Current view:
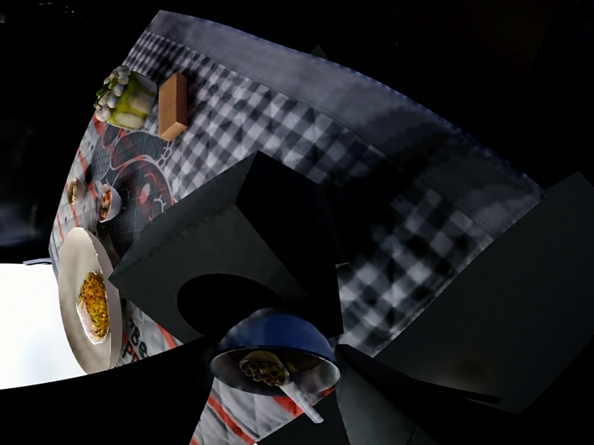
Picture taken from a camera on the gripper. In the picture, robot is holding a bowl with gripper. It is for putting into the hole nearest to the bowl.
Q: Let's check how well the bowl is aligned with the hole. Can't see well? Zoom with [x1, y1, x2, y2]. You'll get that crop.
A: [90, 105, 430, 445]
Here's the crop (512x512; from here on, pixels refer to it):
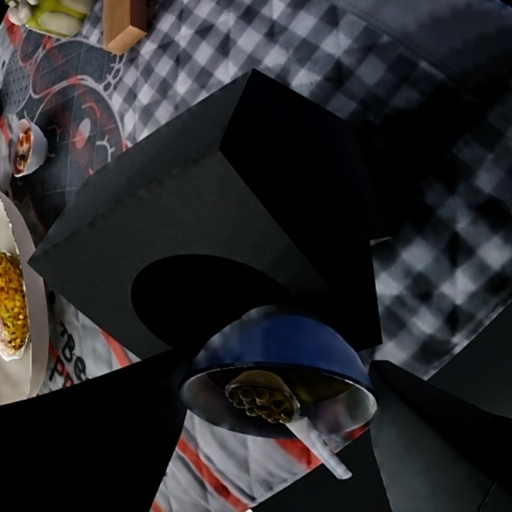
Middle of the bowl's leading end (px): (282, 330)
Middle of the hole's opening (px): (214, 317)
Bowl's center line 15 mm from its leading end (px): (279, 388)
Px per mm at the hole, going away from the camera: 2.5
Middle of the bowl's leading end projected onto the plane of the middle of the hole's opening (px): (283, 324)
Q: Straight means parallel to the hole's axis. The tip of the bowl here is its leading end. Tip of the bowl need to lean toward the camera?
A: No
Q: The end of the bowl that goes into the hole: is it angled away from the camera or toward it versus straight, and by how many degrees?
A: Toward the camera, 3°
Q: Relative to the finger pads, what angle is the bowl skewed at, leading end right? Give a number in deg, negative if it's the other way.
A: 1
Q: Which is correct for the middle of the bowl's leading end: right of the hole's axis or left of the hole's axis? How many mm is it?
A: 16.2 mm right
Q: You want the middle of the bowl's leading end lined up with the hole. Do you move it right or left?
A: Left
